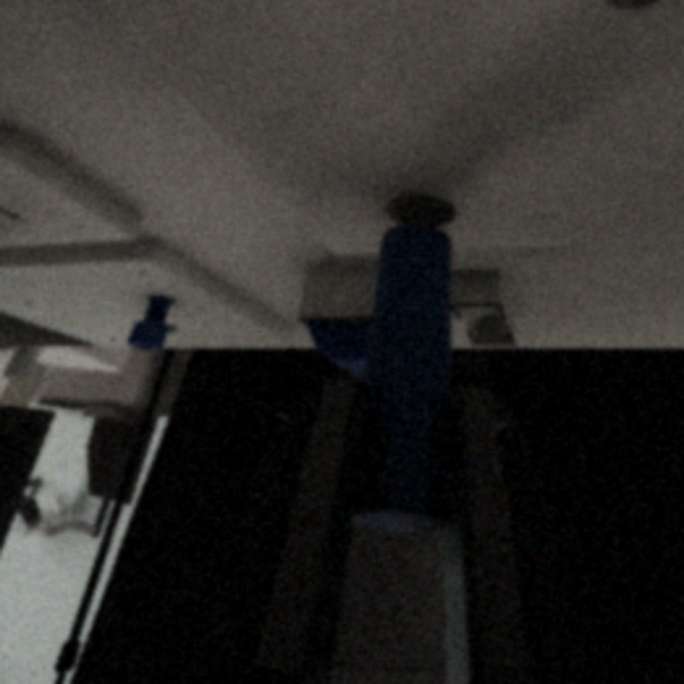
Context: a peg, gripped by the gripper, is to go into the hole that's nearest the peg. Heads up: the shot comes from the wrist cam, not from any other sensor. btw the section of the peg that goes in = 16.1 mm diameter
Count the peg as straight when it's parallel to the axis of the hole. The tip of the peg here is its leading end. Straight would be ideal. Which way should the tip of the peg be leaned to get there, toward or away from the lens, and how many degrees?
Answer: Toward the lens, 11°
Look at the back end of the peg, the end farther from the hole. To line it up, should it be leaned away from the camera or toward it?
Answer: Away
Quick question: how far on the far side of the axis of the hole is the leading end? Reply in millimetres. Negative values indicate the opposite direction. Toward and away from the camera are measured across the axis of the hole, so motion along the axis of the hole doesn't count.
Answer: -2.1
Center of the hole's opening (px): (421, 212)
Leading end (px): (416, 242)
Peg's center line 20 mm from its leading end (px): (411, 329)
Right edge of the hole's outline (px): (456, 214)
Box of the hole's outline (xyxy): [386, 195, 456, 227]
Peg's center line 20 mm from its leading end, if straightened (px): (410, 336)
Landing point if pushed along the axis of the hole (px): (418, 207)
